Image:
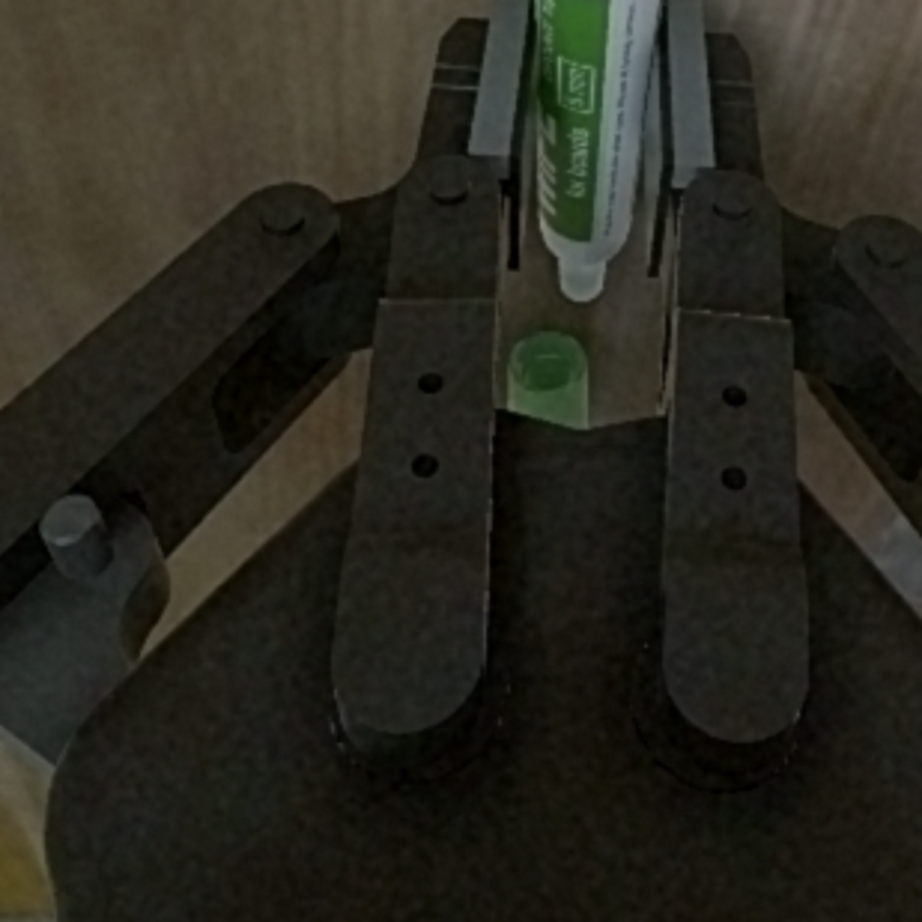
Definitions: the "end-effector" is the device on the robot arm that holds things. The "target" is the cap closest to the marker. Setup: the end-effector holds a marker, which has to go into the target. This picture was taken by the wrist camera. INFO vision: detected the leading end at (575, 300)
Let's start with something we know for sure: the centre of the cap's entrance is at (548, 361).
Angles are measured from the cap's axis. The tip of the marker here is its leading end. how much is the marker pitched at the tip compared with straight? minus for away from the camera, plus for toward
-11°
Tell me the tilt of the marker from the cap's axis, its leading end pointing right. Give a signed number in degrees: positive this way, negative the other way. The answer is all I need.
-1
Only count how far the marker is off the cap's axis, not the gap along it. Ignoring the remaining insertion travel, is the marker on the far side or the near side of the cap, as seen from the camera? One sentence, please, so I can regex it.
It is on the far side.
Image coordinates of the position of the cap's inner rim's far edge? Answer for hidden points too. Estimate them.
(548, 334)
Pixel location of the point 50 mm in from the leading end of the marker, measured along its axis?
(583, 157)
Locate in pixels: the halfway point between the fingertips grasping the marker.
(595, 68)
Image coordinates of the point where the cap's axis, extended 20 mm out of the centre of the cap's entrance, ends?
(547, 298)
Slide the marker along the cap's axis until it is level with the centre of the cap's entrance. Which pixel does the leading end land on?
(574, 343)
